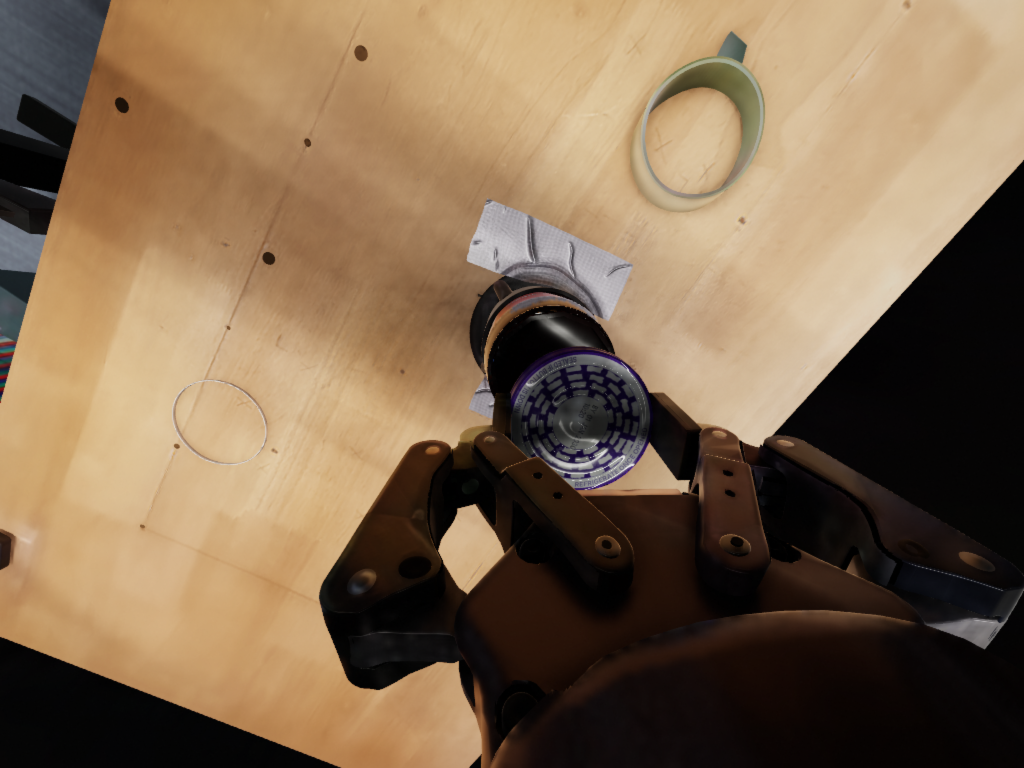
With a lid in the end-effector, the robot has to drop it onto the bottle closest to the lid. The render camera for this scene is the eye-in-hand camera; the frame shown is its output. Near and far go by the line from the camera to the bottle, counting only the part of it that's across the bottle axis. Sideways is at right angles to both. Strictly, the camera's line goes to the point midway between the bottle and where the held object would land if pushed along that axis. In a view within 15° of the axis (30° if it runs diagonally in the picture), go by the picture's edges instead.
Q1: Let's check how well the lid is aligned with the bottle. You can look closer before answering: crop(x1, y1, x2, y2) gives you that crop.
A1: crop(400, 190, 740, 530)
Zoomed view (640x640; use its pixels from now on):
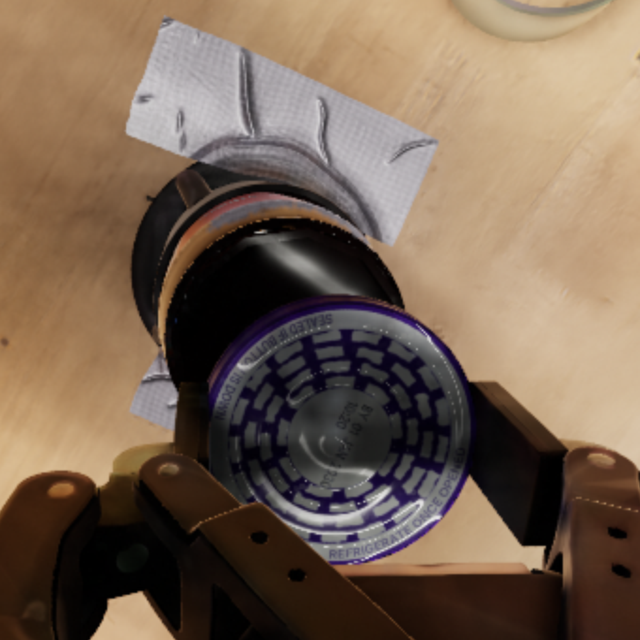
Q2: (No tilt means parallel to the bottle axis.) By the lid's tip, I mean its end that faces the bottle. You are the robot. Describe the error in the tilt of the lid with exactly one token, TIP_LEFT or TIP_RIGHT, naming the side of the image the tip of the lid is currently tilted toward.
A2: TIP_LEFT
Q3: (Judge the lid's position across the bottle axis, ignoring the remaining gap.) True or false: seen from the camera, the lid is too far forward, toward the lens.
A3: False
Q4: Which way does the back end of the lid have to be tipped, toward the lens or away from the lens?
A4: Away from the lens
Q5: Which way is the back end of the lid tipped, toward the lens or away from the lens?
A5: Toward the lens
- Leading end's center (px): [333, 429]
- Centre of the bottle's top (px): [289, 350]
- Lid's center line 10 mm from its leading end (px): [341, 442]
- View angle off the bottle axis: 16 degrees
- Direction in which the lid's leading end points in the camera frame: [-0.02, -0.20, 0.98]
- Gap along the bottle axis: 8 mm
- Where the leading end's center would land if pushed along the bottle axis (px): [327, 417]
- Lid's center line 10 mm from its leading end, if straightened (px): [341, 445]
